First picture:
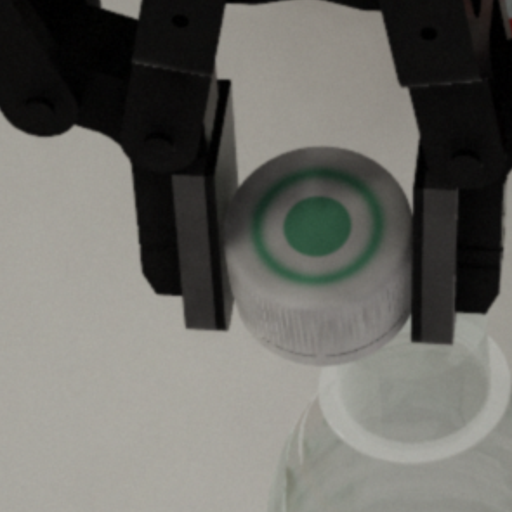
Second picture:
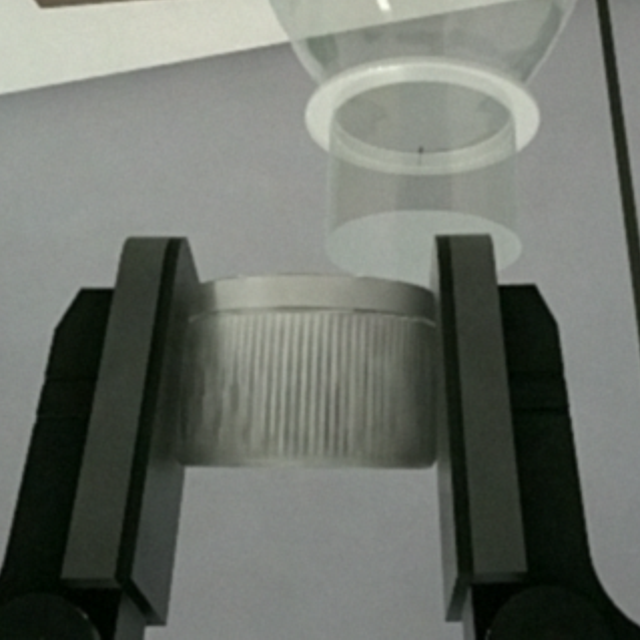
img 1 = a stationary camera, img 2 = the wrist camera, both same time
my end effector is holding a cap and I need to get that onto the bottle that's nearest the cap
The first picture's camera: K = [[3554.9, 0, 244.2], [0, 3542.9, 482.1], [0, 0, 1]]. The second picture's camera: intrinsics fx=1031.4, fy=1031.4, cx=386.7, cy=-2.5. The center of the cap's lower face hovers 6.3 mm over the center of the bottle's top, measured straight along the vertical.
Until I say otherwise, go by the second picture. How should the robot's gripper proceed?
Swing the cap's tail end 10.1 degrees closer to the camera, pivoting on its leading end. Shift the cap 13.5 mm right and 1.1 mm farther from the camera. Then push it straight on.
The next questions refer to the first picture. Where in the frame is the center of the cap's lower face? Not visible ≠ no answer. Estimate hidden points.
[326, 284]
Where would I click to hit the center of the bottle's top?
[410, 317]
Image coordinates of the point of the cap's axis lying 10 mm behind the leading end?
[321, 255]
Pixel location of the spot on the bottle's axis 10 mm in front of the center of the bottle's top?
[408, 279]
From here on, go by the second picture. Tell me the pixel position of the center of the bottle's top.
[422, 250]
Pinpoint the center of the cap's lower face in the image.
[314, 293]
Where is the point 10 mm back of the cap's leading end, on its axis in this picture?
[310, 379]
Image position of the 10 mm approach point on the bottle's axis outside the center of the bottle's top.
[423, 328]
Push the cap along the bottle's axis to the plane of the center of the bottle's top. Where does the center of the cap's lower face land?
[316, 245]
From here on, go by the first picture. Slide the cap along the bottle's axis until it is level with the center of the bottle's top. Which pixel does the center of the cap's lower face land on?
[328, 308]
